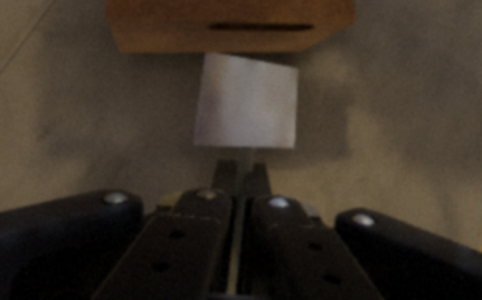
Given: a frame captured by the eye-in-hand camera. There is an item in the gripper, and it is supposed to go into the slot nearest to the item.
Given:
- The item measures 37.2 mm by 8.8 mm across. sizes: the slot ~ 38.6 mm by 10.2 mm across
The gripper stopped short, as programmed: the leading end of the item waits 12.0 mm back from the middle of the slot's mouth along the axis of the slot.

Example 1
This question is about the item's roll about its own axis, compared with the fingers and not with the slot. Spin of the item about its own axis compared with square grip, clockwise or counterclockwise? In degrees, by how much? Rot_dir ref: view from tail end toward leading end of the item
clockwise, 34°
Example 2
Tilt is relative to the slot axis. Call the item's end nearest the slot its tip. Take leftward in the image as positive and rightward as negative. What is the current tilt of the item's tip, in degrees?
-8°
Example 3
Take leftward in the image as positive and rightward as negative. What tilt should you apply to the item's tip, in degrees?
8°
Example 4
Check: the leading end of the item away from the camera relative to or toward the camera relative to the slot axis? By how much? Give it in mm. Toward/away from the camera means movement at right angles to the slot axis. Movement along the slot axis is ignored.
Hard to tell from this view: somewhere between 7.0 mm toward and 4.0 mm away. I'd look again from closer, or from another side.
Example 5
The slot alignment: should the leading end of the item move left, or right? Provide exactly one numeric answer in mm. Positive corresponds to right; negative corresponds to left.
3.2
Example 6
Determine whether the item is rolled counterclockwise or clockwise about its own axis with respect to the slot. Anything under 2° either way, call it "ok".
clockwise
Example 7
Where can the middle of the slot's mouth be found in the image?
(262, 27)
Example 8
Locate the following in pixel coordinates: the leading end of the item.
(254, 62)
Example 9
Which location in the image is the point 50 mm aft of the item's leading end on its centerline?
(240, 230)
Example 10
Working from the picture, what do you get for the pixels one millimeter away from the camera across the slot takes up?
0.7
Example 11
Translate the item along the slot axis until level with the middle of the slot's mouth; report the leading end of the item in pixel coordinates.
(253, 27)
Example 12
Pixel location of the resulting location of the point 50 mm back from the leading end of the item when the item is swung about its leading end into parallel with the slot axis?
(262, 231)
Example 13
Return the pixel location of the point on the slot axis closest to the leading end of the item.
(264, 61)
